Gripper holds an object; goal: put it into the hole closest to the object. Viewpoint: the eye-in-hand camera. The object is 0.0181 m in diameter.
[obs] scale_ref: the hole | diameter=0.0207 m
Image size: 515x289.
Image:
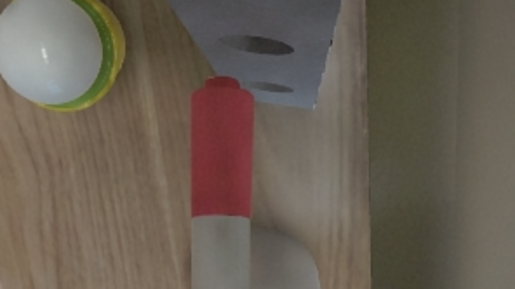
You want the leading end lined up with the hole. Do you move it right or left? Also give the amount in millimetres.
8.2 mm right
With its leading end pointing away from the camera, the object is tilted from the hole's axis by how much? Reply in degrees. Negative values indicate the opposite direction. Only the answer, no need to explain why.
11
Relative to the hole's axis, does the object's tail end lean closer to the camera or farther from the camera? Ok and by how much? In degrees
11° closer
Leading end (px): (221, 81)
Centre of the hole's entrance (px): (257, 45)
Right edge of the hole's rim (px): (294, 51)
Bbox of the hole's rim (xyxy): [219, 34, 294, 55]
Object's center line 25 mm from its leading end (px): (221, 170)
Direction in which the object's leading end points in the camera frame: [0.00, -0.99, 0.11]
